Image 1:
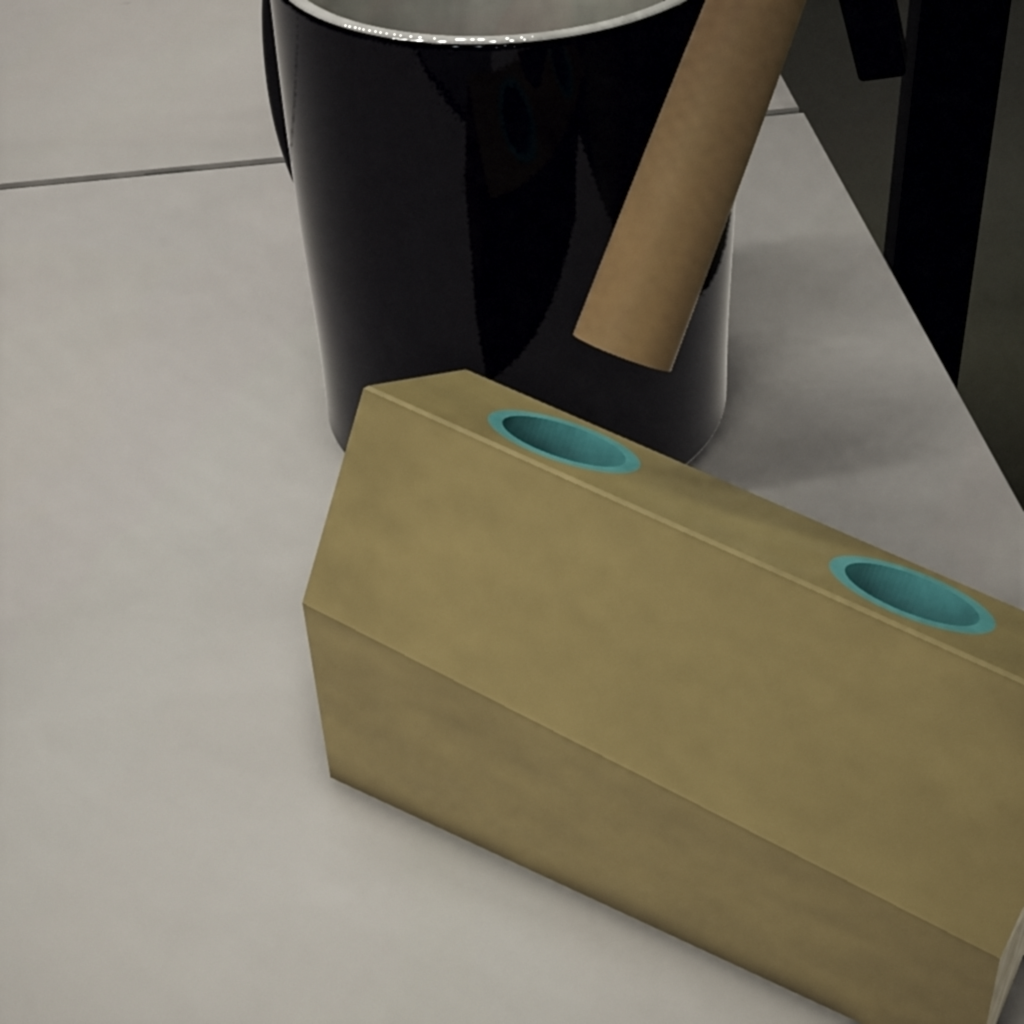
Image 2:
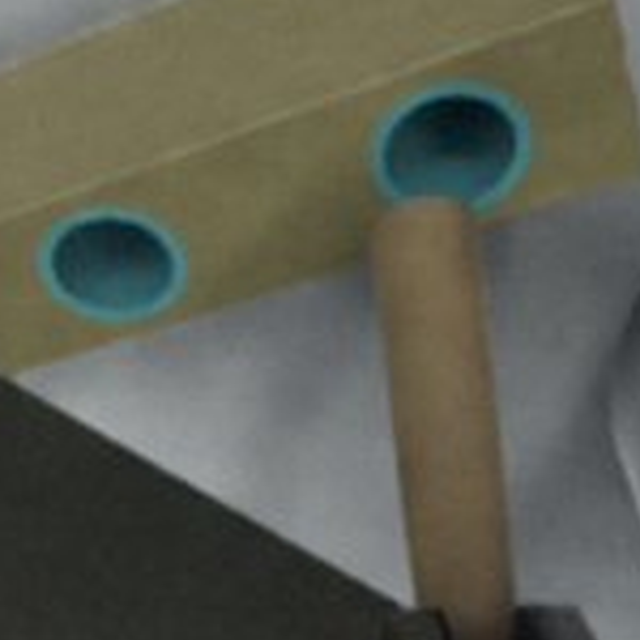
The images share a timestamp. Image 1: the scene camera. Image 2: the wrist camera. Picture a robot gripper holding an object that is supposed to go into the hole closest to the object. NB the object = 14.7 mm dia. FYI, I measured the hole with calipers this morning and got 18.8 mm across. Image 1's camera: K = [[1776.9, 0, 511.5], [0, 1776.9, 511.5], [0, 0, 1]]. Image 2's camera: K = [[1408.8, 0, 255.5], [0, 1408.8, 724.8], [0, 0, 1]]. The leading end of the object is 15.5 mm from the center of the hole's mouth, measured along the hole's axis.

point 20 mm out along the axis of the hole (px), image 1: [606, 310]
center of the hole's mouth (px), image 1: [564, 440]
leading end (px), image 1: [622, 352]
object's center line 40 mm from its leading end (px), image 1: [726, 77]
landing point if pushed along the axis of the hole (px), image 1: [588, 453]
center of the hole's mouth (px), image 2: [449, 152]
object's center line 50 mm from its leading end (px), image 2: [460, 553]
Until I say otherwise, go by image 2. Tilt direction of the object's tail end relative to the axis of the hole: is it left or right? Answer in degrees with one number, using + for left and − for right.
-1.0
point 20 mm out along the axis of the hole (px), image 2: [460, 253]
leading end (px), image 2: [424, 235]
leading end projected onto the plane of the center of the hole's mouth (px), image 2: [417, 157]
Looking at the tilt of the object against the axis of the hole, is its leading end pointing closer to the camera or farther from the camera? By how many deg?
closer, 6.4°
